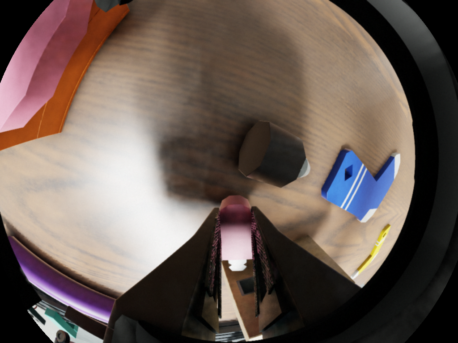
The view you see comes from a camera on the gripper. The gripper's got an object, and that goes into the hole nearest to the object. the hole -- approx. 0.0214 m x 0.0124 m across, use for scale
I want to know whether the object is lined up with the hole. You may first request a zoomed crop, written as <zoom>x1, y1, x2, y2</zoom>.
<zoom>140, 200, 280, 340</zoom>
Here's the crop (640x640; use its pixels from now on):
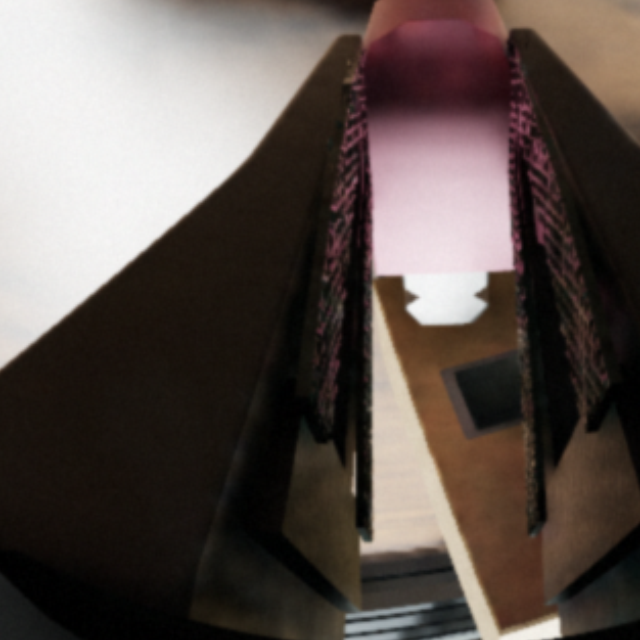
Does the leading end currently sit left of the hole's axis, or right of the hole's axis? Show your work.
Leading end at (447, 313), hole at (527, 382)
Gap along the axis ≈ 10.1 mm
Pushed straight in, it lands at (448, 347)
Its miss has a component of 79.6 px left
Scale that way ≈ 6.03 px/mm
Offset = 79.6 / 6.03 = 13.2 mm
=> left
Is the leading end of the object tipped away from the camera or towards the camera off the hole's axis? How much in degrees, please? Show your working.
Leading end at (447, 313)
50 mm back along its center line: (436, 60)
If it were straight, that would be at (437, 68)
The difference has a component of 8.2 px away from the camera
At about 4.53 px/mm, that's 8.2 / 4.53 = 1.8 mm
Its rear end leans asin(1.8 / 50) = 2° that way, so its leading end points towards the camera
=> towards, 2 degrees
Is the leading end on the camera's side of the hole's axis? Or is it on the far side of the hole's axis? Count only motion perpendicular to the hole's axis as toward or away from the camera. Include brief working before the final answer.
Leading end at (447, 313), hole at (527, 382)
Gap along the axis ≈ 10.1 mm
Pushed straight in, it lands at (448, 347)
Its miss has a component of 34.9 px away from the camera
Scale that way ≈ 4.72 px/mm
Offset = 34.9 / 4.72 = 7.4 mm
=> far side
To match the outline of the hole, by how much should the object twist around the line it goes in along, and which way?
Anticlockwise, 16°.
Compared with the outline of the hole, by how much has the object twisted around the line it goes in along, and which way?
Clockwise, 16°.
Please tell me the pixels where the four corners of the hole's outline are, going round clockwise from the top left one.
(452, 372), (572, 337), (602, 390), (476, 430)
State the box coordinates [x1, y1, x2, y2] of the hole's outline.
[452, 337, 602, 430]
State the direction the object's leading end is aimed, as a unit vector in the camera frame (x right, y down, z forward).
[0.06, 0.95, 0.30]
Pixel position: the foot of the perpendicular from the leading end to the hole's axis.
(530, 350)
